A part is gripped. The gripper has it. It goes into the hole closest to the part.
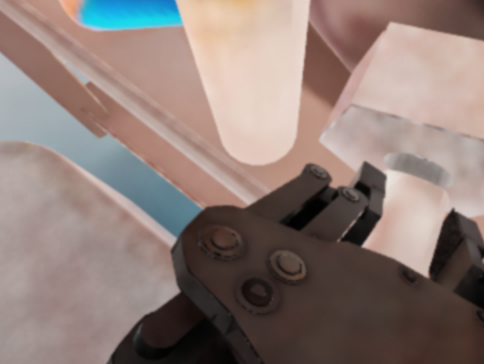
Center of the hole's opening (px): (417, 171)
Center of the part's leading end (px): (415, 182)
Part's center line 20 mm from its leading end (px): (395, 243)
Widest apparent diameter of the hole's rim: 74 px
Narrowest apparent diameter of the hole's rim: 27 px
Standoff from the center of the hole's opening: 4.1 mm
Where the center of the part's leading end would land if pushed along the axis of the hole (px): (419, 171)

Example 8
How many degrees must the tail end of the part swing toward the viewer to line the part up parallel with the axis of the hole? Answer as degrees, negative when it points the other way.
11

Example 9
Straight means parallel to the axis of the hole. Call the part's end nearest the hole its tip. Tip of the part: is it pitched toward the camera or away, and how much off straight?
Toward, 11°
